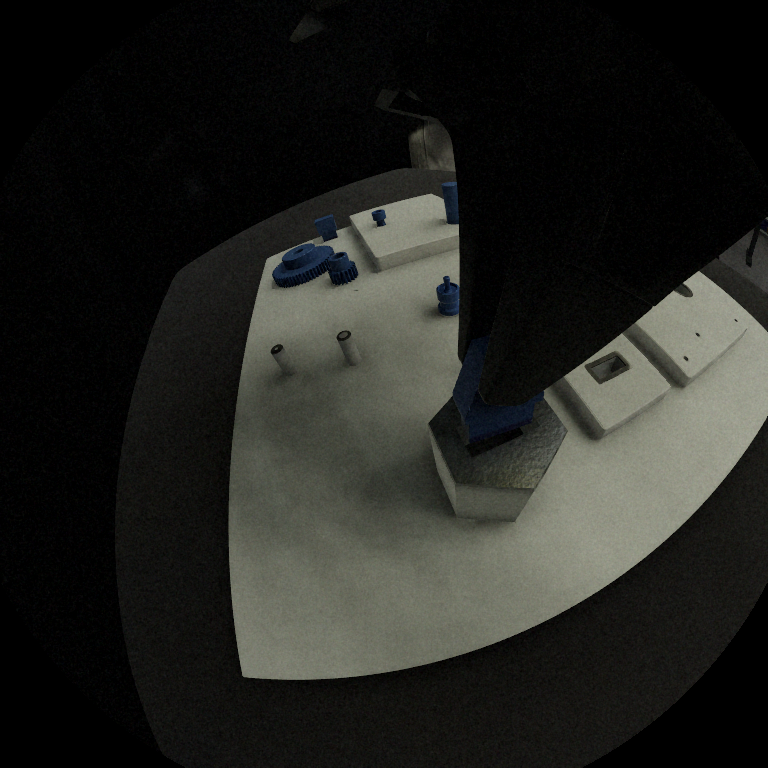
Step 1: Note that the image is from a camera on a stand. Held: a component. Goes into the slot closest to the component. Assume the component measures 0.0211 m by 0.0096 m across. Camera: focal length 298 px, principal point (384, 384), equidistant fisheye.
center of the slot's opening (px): (498, 427)
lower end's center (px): (497, 424)
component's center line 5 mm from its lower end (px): (497, 411)
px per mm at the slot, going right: 3.5
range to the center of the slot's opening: 8.4 cm
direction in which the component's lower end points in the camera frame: [0.23, 0.75, 0.62]
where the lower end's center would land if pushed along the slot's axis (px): (496, 427)
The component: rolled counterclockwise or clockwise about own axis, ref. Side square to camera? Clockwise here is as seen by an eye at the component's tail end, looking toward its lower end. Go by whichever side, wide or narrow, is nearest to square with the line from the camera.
counterclockwise
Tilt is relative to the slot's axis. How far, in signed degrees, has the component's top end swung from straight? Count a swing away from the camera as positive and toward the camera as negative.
+8°
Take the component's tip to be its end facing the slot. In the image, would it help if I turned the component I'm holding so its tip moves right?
No
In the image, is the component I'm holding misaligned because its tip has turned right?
Yes
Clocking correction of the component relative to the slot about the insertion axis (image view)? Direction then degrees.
CCW 5 deg
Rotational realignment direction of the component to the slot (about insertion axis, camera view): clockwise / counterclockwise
counterclockwise
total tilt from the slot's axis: 9°
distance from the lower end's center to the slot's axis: 0.6 mm
